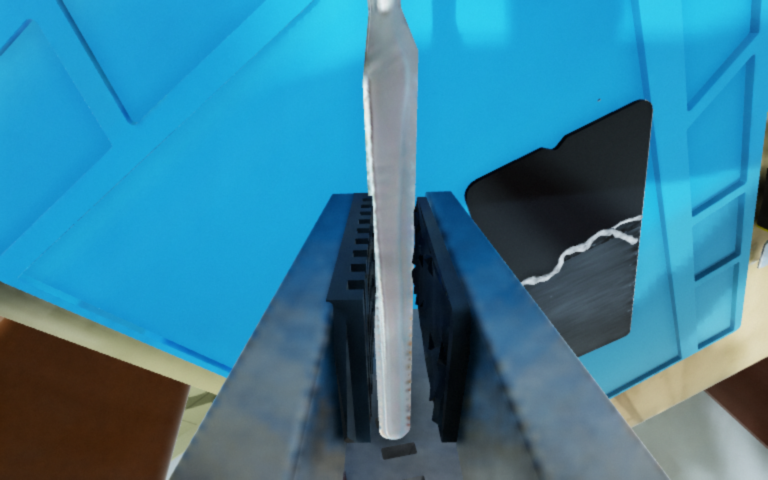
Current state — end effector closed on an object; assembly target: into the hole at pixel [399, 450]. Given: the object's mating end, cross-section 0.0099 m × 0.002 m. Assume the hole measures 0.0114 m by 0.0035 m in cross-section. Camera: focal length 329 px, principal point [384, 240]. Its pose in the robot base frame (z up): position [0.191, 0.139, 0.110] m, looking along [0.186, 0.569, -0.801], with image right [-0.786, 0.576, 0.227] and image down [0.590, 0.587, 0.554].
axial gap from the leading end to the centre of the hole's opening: 1.7 mm
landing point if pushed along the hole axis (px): [392, 439]
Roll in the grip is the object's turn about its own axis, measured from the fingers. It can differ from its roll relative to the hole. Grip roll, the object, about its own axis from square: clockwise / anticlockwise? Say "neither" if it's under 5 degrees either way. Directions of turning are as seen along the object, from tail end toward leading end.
neither
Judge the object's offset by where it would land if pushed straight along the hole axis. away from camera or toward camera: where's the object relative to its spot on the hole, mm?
away from camera, 2.4 mm
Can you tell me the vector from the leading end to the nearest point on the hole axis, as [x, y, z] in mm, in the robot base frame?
[-0.9, 0.8, 3.6]
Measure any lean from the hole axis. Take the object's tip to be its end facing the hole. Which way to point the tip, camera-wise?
Away from the camera.
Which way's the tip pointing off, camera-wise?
Toward the camera.
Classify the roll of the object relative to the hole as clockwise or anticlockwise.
clockwise
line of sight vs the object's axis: 33 degrees
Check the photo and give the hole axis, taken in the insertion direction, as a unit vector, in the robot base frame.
[0.69, 0.72, 0.00]
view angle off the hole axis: 26 degrees
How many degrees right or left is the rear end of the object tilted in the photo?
10° left.
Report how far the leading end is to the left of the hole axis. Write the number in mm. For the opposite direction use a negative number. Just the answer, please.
2.9
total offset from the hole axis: 3.8 mm
